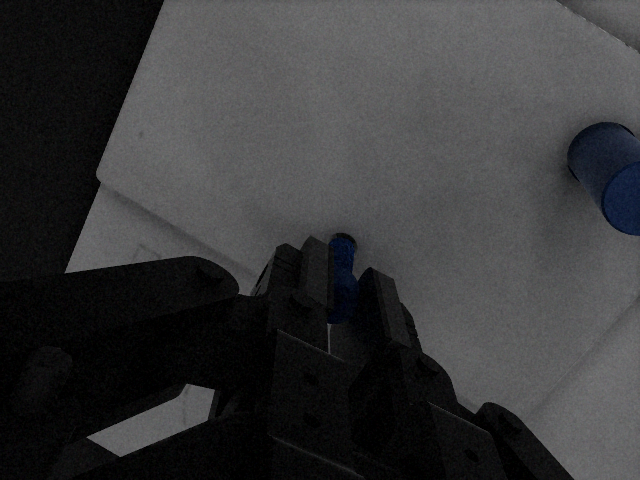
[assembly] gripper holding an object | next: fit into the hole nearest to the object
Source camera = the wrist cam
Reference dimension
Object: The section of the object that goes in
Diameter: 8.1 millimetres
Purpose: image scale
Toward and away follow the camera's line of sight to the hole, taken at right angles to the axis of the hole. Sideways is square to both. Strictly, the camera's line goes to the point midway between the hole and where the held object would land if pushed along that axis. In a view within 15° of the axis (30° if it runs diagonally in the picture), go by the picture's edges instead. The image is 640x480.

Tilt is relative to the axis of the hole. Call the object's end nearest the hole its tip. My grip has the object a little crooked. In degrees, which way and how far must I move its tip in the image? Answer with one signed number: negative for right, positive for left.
-7°

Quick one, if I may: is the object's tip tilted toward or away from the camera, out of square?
Toward

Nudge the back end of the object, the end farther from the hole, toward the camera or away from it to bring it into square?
Toward the camera
